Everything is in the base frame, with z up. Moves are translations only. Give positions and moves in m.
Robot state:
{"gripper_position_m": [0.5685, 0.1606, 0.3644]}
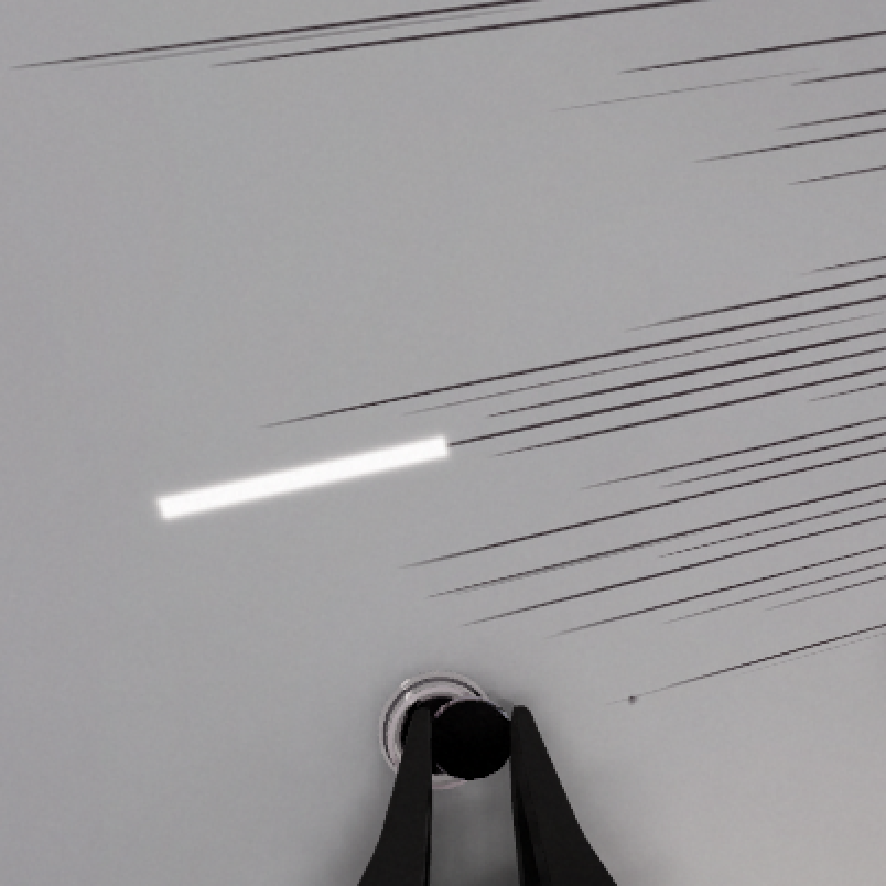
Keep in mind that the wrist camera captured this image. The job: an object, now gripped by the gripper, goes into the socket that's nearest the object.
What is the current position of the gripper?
[0.5685, 0.1606, 0.3644]
